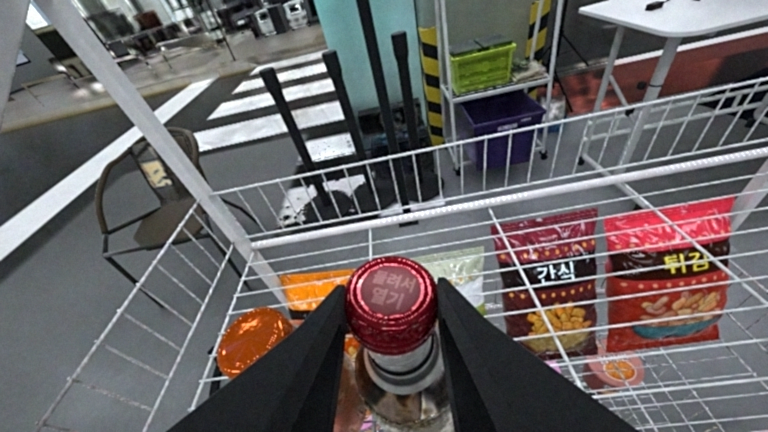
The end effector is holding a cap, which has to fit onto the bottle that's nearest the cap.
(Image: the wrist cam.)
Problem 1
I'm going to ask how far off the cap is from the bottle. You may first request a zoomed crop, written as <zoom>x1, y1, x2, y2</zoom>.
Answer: <zoom>320, 222, 530, 432</zoom>
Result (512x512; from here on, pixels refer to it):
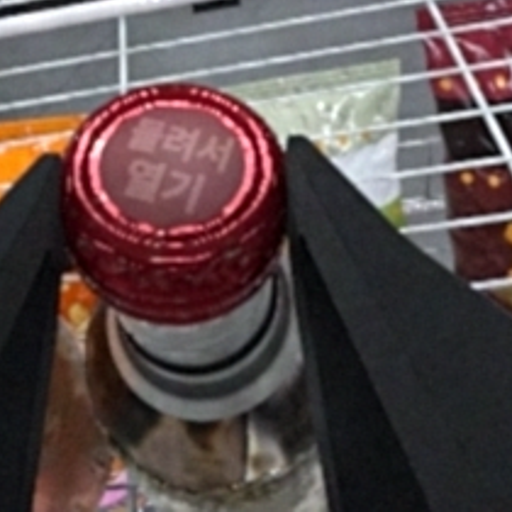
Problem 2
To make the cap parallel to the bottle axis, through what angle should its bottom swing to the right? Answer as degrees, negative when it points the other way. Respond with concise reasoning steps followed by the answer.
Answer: Bottom at x=175, y=219
10 mm back along its center line: x=173, y=184
If it were straight, that would be at x=164, y=189
The difference has a component of 10.1 px to the right
At about 6.12 px/mm, that's 10.1 / 6.12 = 1.7 mm
Its tail end leans asin(1.7 / 10) = 10° that way, so its bottom points to the left
Answer: +10
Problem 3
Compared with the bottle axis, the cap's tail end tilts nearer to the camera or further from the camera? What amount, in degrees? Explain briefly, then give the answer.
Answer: Bottom at x=175, y=219
10 mm back along its center line: x=173, y=184
If it were straight, that would be at x=164, y=189
The difference has a component of 1.3 px further from the camera
At about 5.31 px/mm, that's 1.3 / 5.31 = 0.2 mm
Its tail end leans asin(0.2 / 10) = 1° that way, so its bottom points nearer to the camera
Answer: 1 degree further
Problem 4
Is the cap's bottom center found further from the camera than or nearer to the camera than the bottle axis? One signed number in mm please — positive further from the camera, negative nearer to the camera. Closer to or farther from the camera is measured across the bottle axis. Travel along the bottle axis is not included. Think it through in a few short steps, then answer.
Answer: Bottom at x=175, y=219, bottle at x=182, y=250
Gap along the axis ≈ 21.5 mm
Pushed straight on, it lands at x=195, y=274
Its miss has a component of 27.4 px nearer to the camera
Scale that way ≈ 4.85 px/mm
Offset = 27.4 / 4.85 = 5.6 mm
Answer: -5.6
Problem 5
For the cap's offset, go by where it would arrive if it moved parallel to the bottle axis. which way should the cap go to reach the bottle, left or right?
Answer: left
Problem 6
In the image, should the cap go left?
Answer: Yes
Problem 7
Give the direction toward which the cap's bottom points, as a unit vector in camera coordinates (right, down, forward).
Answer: [0.05, 0.78, 0.62]
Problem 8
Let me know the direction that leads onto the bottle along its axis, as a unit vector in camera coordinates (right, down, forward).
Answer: [0.20, 0.72, 0.66]
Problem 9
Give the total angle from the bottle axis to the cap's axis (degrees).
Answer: 10
